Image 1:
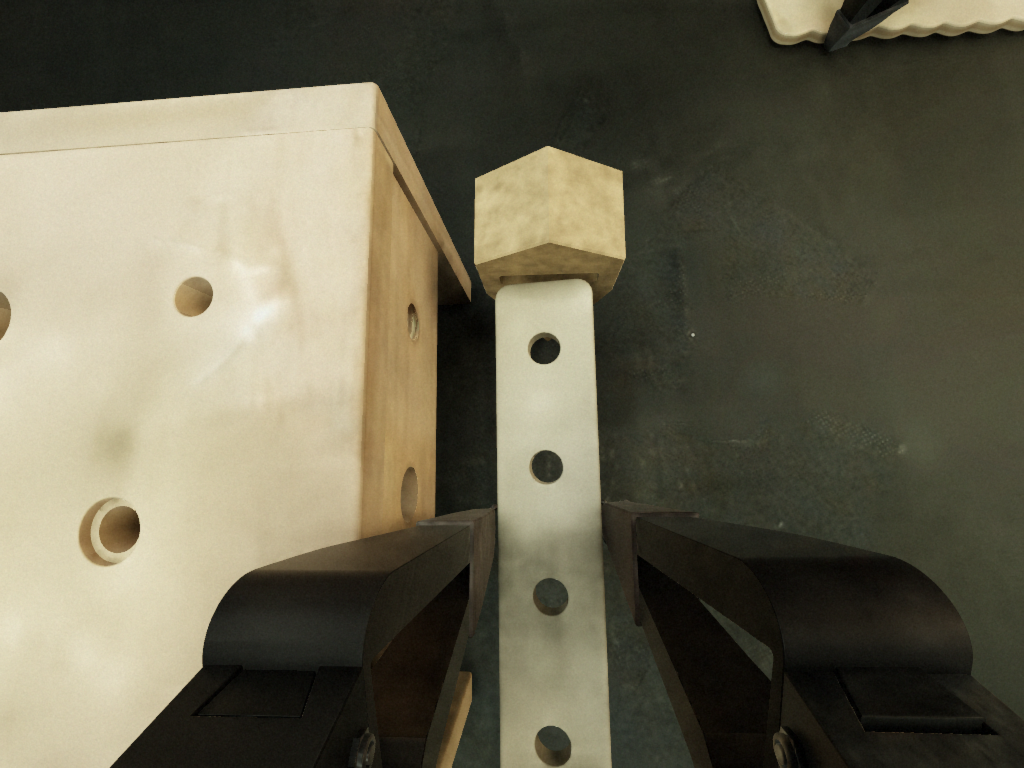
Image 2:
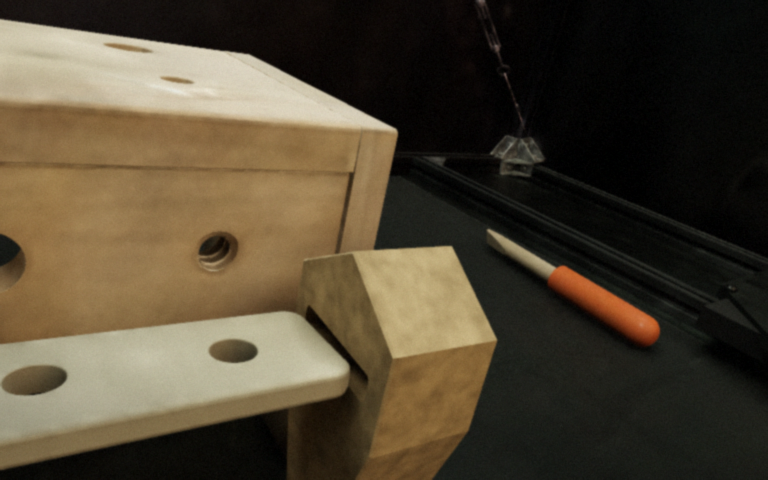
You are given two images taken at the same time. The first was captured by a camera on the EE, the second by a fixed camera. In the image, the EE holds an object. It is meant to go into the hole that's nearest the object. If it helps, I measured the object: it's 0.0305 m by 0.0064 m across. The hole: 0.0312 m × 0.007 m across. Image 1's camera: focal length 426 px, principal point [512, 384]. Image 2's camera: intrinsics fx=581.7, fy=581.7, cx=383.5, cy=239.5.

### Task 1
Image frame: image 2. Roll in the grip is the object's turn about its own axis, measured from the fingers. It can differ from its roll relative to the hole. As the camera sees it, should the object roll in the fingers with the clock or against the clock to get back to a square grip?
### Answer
with the clock

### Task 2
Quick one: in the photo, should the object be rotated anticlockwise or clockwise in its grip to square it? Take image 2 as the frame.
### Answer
It should be rotated clockwise in its grip.

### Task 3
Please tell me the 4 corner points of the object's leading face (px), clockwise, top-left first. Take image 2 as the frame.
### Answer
[300, 310], [356, 366], [351, 392], [297, 333]

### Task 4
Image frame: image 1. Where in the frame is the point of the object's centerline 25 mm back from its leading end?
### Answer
[545, 360]

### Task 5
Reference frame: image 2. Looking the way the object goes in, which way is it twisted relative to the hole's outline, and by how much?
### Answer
Counterclockwise, 4.9°

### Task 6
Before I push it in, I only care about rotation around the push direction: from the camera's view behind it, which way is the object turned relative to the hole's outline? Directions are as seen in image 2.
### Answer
Counterclockwise

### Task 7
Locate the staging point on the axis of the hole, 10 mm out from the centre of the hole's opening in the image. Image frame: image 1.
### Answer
[549, 309]

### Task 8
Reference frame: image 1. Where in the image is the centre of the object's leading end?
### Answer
[543, 283]

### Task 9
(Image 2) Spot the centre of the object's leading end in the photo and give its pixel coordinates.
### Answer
[324, 348]

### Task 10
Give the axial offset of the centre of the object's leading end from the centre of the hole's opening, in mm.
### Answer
1

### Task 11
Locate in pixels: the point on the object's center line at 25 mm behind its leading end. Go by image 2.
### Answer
[217, 366]

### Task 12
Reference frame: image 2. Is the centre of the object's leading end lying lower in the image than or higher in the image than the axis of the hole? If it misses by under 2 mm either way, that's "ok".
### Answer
ok

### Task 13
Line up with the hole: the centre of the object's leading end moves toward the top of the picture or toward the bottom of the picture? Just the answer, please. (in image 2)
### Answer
Down

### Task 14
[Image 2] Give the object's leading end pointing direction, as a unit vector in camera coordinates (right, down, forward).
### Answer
[0.83, -0.04, 0.56]

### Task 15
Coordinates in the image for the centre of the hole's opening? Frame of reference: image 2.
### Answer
[333, 350]

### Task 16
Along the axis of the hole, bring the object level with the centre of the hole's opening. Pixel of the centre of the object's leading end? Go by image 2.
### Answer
[329, 348]

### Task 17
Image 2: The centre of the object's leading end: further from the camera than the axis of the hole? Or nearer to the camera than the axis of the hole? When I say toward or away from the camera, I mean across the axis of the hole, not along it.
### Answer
Further

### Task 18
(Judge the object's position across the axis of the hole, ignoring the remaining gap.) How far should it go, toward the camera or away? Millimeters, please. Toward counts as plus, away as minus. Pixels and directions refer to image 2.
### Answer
+2 mm

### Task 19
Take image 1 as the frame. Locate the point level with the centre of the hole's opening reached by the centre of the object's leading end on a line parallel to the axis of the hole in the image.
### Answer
[543, 279]

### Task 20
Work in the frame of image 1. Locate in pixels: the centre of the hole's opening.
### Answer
[548, 278]
